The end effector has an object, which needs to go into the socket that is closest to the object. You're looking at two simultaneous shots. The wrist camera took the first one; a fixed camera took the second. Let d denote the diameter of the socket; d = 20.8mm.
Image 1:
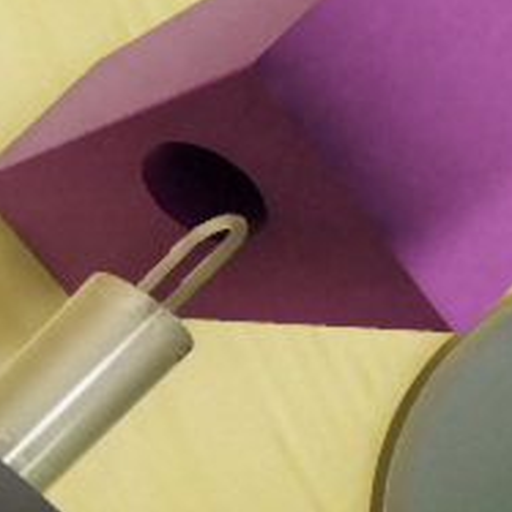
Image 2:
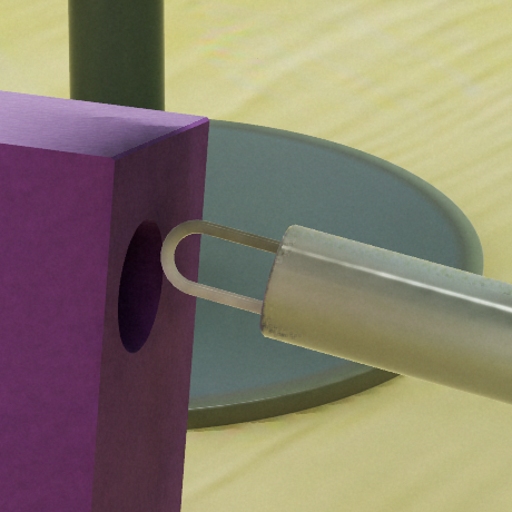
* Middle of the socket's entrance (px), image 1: (200, 194)
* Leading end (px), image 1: (235, 216)
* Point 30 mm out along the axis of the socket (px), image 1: (63, 326)
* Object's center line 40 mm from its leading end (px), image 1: (43, 411)
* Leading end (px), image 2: (161, 247)
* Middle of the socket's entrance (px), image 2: (141, 286)
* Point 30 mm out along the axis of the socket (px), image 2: (327, 312)
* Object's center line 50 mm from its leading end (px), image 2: (474, 333)
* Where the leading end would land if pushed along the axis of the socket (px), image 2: (151, 246)
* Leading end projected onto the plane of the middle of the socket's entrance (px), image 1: (243, 208)
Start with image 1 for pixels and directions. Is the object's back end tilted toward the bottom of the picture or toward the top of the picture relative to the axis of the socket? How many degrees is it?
Down, 2°
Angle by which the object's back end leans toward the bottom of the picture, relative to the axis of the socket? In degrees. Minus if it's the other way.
2
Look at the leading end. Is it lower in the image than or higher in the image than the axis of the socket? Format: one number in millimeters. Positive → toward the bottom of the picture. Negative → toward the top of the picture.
6
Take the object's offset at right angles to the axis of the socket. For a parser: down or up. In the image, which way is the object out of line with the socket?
down
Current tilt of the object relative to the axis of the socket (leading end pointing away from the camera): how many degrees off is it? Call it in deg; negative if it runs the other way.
-10
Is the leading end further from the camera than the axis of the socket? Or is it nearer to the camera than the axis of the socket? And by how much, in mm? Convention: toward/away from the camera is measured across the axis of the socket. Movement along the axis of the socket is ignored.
Nearer, 3 mm
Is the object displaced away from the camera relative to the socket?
No
